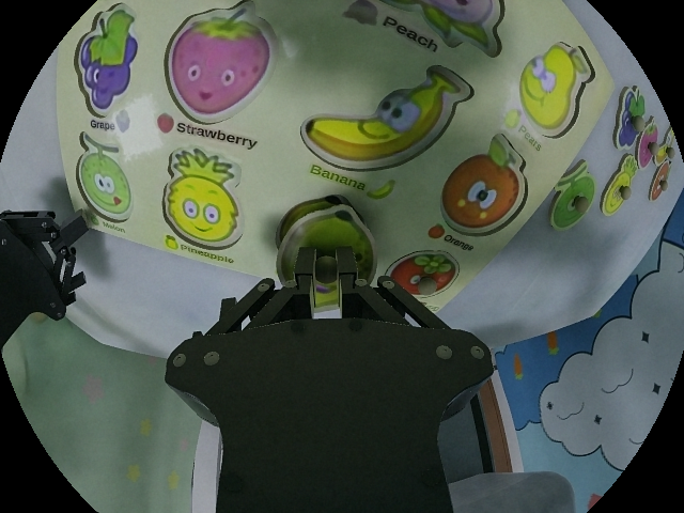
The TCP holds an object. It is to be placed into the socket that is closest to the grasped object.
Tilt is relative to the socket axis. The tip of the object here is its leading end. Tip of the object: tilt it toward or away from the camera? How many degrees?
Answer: Toward, 25°
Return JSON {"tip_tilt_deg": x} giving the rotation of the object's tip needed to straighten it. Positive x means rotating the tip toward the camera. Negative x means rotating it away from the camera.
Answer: {"tip_tilt_deg": 25}
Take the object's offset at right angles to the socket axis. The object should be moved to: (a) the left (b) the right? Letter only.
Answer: a
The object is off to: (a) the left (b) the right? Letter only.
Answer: b
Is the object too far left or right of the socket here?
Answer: right
